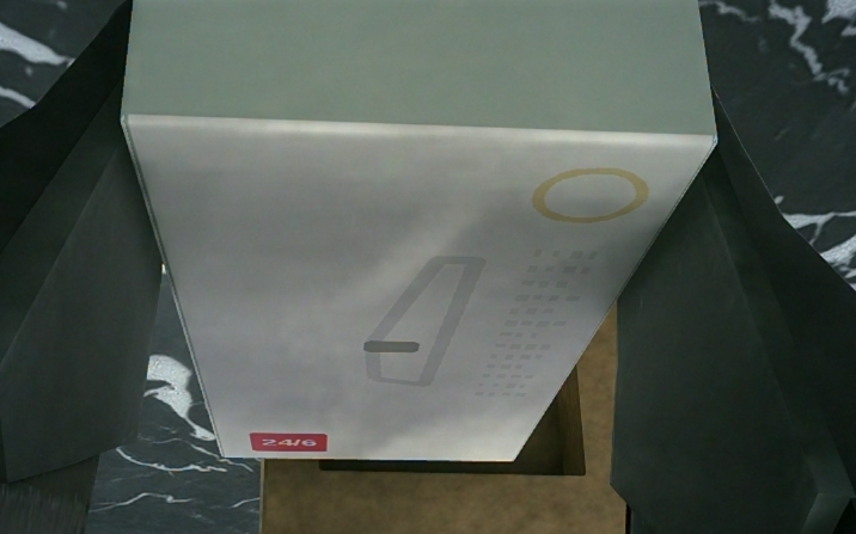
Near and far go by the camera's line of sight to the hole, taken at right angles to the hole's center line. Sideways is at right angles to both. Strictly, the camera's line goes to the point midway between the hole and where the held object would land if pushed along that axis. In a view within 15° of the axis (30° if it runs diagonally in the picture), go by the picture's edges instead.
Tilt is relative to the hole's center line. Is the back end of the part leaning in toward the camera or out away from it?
toward

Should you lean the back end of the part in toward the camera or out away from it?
away

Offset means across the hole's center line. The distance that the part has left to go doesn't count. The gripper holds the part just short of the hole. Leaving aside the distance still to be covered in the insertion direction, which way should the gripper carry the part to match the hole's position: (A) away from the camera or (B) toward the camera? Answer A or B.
A

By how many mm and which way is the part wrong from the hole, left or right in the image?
16 mm left

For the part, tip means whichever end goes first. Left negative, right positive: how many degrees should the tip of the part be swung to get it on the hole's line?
-3°
